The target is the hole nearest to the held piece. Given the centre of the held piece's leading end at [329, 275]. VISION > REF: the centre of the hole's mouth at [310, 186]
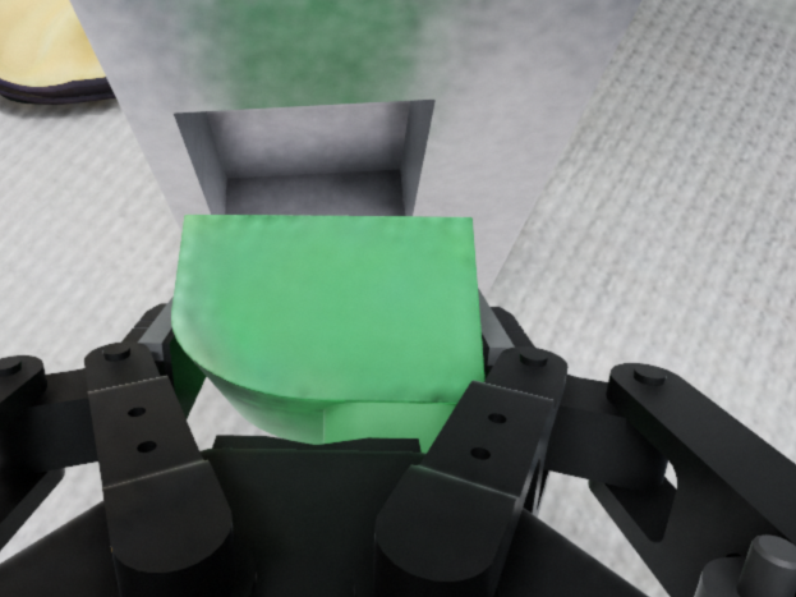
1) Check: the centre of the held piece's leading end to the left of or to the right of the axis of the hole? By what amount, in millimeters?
right, 4.3 mm
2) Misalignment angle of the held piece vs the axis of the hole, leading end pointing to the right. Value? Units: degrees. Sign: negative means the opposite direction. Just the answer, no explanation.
4
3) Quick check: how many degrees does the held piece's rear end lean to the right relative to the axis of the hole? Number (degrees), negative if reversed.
-4
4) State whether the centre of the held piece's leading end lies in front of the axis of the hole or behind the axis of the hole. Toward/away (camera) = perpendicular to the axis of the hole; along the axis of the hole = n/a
in front
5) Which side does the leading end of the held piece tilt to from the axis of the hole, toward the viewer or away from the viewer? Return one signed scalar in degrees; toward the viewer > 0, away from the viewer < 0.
3
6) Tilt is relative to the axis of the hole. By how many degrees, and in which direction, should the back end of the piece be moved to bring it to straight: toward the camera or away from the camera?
3°, toward the camera
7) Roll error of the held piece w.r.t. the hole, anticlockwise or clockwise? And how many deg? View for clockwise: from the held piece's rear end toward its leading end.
0°
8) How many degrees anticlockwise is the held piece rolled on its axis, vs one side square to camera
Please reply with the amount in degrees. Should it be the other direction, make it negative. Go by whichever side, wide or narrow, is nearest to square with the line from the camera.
2
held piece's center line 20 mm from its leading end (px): [327, 347]
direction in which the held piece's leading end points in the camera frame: [0.03, -0.93, 0.37]
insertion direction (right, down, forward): [-0.03, -0.91, 0.42]
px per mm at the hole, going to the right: 3.4
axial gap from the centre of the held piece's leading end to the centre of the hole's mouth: 29.7 mm
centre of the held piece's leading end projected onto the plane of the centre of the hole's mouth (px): [325, 183]
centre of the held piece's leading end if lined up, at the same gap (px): [313, 277]
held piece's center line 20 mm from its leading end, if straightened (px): [332, 345]
